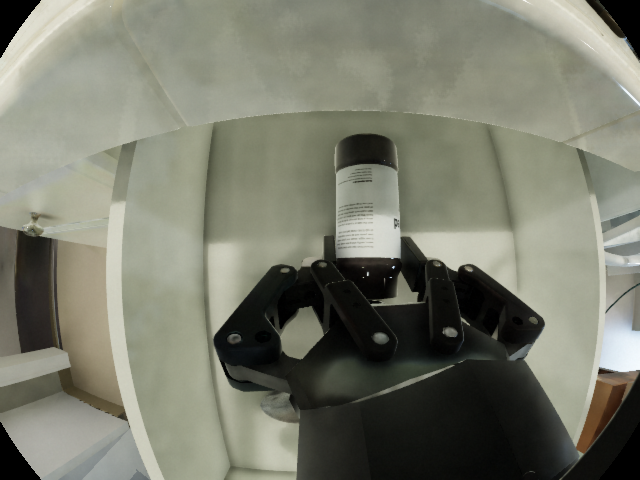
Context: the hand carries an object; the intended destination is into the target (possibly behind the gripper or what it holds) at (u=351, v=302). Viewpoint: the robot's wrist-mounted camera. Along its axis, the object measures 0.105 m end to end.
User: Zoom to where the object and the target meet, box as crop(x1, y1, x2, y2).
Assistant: crop(220, 60, 480, 320)
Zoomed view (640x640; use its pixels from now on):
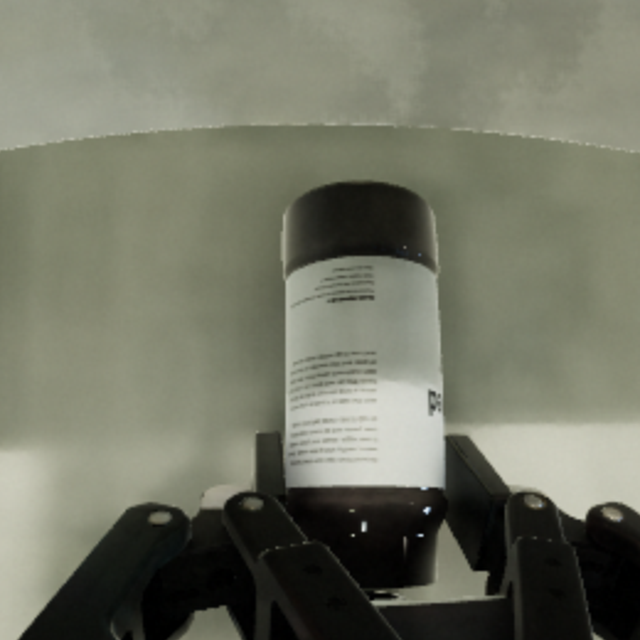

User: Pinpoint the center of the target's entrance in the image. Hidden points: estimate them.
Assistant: (324, 597)

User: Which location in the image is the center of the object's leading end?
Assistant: (363, 580)

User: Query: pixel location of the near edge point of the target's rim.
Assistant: (322, 606)

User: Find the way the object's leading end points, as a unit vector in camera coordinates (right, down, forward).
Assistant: [-0.02, 0.99, -0.12]

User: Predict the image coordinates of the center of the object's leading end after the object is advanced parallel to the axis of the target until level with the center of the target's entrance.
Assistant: (363, 598)

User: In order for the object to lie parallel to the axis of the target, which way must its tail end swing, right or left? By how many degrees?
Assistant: Left, 1°

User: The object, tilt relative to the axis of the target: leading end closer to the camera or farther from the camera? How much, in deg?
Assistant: Farther, 1°

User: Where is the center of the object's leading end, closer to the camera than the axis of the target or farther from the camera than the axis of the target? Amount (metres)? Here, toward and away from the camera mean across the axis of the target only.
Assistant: Hard to tell from this view: somewhere between 0.0190 m closer and 0.0060 m farther. A closer look or another angle would help.
